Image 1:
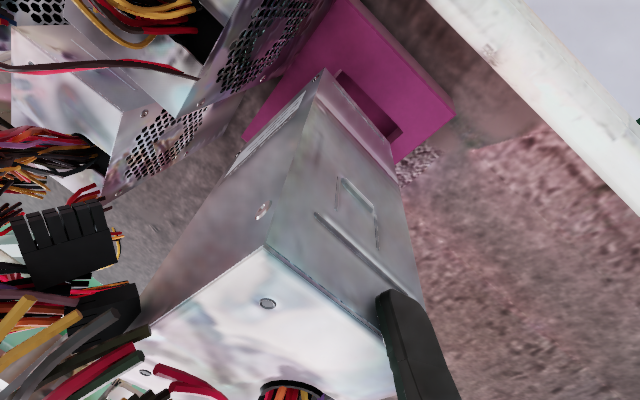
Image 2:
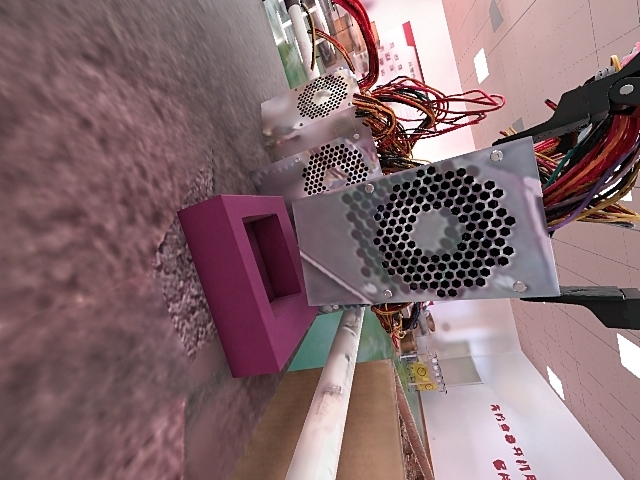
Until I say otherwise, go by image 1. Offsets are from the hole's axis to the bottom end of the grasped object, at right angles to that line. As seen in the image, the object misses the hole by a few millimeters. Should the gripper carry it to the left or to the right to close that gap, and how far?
To the right, 7 mm

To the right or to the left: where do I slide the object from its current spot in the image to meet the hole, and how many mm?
To the right, 7 mm

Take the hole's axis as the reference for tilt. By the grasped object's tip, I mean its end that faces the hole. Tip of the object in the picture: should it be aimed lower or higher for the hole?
lower

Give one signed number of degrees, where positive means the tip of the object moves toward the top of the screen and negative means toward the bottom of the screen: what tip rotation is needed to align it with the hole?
-4

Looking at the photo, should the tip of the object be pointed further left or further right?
It should be pointed further right.

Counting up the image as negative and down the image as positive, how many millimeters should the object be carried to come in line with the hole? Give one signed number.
+8 mm

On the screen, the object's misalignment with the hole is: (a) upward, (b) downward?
(a) upward

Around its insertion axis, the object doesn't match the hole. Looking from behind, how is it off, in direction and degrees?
Clockwise by 7°

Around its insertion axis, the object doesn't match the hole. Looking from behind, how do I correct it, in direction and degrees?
Counter-clockwise by 7°

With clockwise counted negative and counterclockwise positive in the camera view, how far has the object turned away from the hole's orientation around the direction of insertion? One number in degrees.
-7°
